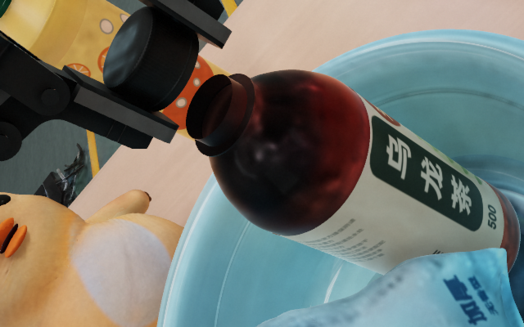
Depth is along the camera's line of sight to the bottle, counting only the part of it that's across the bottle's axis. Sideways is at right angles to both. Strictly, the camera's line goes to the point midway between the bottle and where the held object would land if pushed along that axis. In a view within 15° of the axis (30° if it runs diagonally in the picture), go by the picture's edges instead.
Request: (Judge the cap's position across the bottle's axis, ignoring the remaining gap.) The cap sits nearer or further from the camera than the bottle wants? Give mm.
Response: Further, 4.5 mm.

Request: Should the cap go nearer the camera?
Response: Yes

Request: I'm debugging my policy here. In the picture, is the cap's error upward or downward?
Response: Upward

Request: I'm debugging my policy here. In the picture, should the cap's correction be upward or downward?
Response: Downward

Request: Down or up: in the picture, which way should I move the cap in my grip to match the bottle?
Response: down

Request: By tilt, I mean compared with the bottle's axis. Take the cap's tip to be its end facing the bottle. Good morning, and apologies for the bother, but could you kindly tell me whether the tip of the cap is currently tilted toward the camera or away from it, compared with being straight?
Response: Toward

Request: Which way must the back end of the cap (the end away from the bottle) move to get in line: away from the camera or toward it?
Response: Toward it
